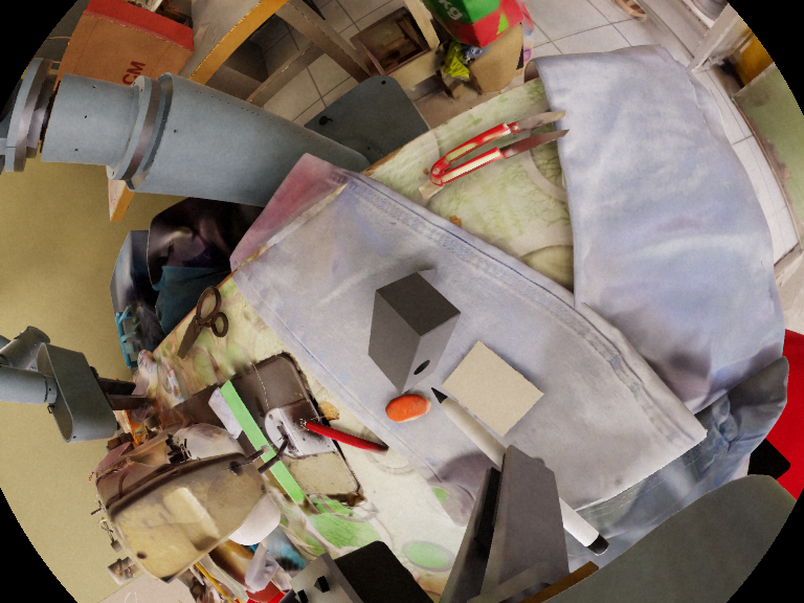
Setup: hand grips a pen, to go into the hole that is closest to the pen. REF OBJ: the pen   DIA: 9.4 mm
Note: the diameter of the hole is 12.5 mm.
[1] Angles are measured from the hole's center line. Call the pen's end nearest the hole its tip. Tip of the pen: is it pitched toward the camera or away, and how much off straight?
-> Away, 8°

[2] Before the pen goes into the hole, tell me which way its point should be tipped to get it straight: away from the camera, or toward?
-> Toward

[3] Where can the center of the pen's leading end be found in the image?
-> [431, 387]

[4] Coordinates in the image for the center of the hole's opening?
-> [422, 367]

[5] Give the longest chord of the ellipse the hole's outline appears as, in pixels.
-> 22

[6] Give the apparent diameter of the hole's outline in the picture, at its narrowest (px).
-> 6

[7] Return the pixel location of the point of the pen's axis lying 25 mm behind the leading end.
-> [460, 417]

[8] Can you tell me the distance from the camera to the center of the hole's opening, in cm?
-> 18.1 cm

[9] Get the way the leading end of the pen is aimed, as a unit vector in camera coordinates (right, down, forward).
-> [-0.61, -0.54, 0.58]

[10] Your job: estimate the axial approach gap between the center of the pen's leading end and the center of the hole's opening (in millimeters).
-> 12.7

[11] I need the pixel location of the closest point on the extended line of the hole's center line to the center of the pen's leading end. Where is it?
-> [436, 382]

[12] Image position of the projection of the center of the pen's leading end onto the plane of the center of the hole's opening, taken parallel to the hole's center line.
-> [417, 371]
